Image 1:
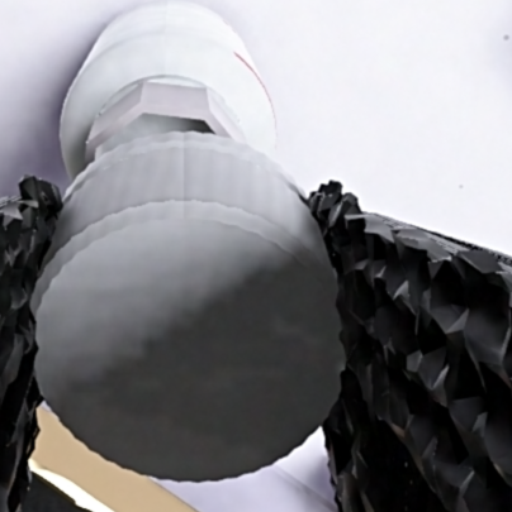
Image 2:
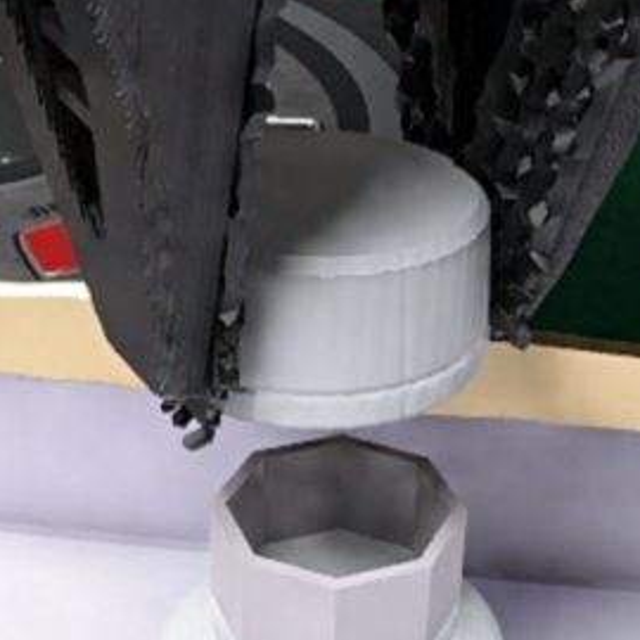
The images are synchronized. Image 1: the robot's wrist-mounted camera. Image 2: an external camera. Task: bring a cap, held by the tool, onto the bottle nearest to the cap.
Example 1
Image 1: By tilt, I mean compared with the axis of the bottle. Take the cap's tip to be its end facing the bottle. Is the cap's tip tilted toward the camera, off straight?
Yes.
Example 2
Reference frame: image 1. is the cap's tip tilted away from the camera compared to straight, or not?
no
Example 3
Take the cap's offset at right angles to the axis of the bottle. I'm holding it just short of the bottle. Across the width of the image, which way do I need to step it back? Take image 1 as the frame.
To the left.
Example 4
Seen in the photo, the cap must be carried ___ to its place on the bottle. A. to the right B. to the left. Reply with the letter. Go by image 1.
B
